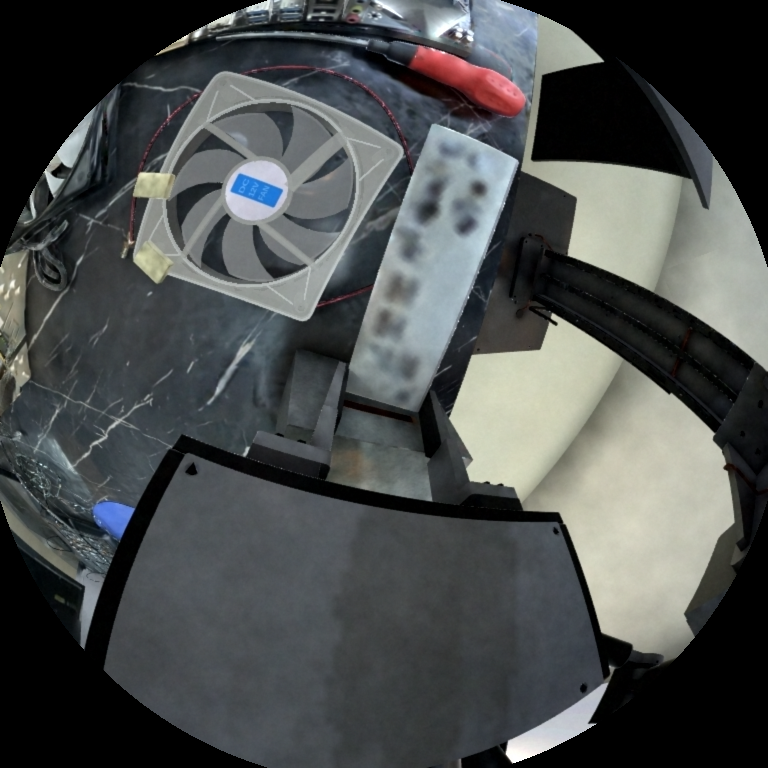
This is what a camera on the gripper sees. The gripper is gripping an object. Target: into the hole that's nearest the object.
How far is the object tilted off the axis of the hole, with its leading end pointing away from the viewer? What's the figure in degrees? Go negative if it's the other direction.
0

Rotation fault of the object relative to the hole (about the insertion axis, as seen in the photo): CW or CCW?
CW
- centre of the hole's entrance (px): (376, 411)
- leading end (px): (380, 401)
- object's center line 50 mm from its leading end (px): (409, 325)
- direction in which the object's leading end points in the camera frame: [-0.32, 0.86, 0.41]
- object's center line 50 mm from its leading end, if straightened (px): (419, 329)
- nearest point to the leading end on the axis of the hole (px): (380, 402)
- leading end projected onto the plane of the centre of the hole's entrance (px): (376, 409)
